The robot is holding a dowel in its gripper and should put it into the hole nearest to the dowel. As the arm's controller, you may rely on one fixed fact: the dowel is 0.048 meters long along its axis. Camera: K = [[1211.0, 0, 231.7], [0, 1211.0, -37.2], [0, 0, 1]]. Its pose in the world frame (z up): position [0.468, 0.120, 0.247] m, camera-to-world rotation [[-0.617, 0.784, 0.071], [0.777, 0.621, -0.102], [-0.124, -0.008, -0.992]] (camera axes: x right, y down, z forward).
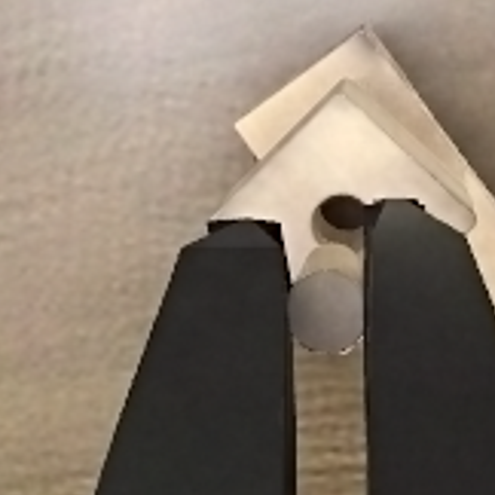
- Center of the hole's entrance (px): (342, 225)
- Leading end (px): (332, 274)
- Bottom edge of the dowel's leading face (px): (332, 306)
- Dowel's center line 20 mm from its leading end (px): (330, 287)
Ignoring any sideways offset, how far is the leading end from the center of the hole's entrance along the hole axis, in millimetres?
Unclear from nearly end-on: about 1 to 21 mm. A side view would settle it.
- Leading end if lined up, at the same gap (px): (341, 231)
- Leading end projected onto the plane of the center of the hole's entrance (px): (333, 267)
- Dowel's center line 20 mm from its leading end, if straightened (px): (326, 311)
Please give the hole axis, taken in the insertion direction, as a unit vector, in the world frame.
[0.00, 0.00, -1.00]
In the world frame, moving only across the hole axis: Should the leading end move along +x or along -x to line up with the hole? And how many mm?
-x, 6 mm
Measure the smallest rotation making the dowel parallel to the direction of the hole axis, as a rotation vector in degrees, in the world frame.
[-4, 8, 0]
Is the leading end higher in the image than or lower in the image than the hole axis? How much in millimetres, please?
Lower, 6 mm
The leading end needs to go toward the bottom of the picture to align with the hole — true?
No
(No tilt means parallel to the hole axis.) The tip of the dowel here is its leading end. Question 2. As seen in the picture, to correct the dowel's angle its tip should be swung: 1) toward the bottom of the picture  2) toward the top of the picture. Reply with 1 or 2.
2
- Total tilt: 9°
